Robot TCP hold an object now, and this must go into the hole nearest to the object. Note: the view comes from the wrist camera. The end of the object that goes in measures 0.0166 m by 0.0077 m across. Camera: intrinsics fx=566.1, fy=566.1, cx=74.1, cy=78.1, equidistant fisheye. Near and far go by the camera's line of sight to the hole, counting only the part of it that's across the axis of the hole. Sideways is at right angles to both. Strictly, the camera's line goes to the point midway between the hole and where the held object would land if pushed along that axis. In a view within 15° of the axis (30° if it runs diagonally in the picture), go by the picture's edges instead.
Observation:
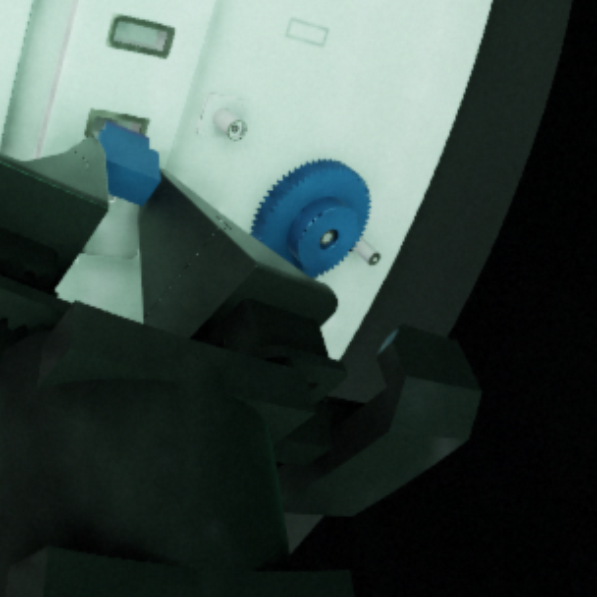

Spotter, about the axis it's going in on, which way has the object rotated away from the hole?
Clockwise
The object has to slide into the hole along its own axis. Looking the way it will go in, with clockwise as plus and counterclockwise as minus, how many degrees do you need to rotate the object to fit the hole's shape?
-6°
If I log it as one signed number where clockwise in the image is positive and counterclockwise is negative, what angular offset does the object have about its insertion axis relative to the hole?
6°
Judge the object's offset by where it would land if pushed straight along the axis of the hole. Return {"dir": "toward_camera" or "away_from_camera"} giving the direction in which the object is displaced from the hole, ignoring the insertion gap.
{"dir": "toward_camera"}
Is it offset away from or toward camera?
Toward
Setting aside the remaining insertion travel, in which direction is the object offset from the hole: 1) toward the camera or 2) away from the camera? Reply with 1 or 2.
1
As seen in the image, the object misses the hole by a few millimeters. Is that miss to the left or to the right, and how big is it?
To the right, 1.6 mm
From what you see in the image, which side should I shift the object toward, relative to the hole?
The left
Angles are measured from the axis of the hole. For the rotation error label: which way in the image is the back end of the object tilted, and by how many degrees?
Left, 17°
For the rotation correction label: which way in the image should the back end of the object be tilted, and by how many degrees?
Right, 17°
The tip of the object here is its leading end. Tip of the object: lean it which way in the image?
Left
